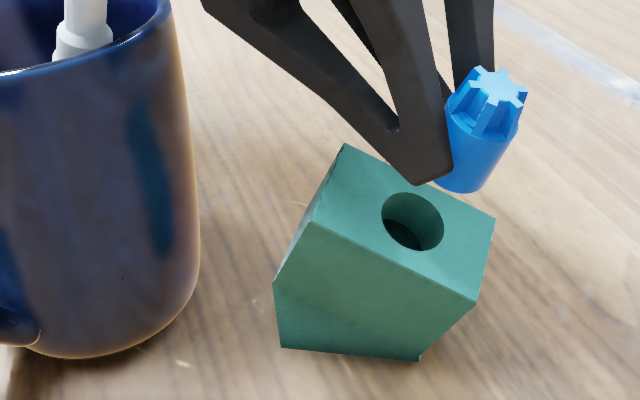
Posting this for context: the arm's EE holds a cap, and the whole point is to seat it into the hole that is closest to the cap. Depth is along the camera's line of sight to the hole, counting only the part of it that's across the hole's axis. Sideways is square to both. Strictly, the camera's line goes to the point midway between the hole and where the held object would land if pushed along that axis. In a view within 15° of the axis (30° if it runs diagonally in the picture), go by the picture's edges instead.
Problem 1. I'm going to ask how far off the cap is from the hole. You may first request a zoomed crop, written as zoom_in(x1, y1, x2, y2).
zoom_in(350, 20, 590, 260)
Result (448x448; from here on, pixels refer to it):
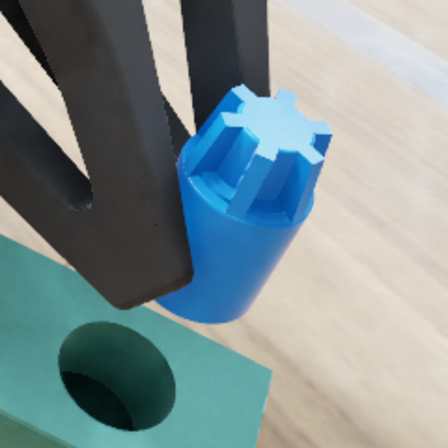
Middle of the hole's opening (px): (117, 375)
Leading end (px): (193, 276)
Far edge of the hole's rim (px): (146, 338)
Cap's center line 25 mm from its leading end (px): (265, 144)
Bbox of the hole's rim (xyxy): [58, 321, 176, 431]
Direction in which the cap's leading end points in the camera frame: [-0.23, 0.63, 0.74]
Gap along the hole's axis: 25.2 mm
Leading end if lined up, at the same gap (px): (192, 280)
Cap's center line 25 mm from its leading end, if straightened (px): (284, 161)
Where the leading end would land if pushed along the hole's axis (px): (118, 371)
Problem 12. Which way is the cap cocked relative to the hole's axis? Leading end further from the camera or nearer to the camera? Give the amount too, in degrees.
Nearer, 2°
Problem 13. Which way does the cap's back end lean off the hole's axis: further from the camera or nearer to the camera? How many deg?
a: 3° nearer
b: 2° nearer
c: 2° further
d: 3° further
c
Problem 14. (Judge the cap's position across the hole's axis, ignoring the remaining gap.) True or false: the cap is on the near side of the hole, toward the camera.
False
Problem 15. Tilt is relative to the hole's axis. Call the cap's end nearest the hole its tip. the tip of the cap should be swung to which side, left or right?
left
